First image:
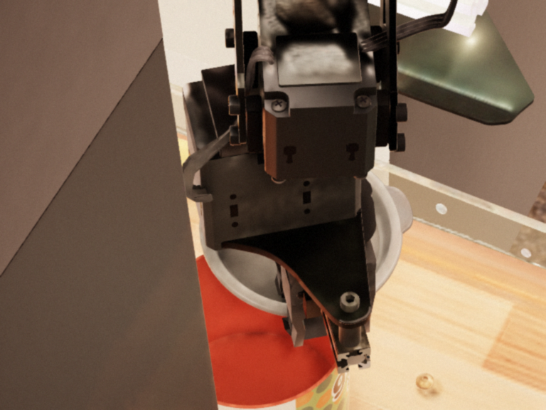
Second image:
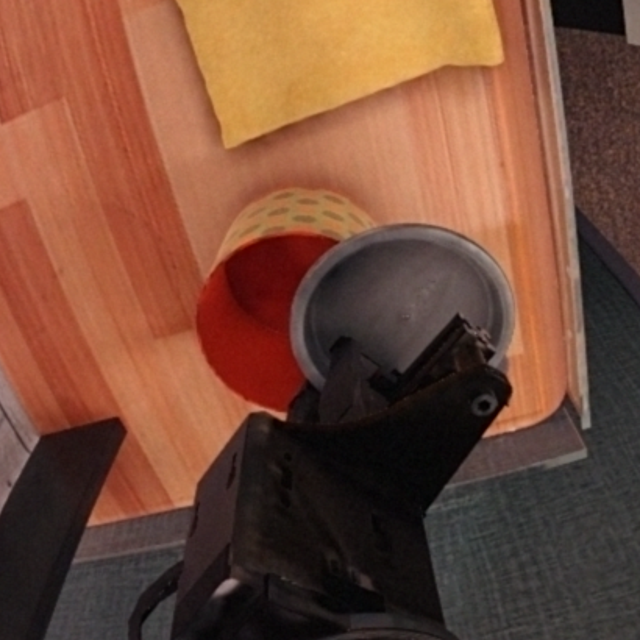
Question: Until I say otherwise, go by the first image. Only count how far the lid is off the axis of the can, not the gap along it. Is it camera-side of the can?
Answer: No.

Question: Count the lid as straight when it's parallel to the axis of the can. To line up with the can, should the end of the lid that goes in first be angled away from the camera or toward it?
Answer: toward

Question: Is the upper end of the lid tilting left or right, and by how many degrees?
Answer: Right, 4 degrees

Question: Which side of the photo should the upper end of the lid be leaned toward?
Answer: The left.

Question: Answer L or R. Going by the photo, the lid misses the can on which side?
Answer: R
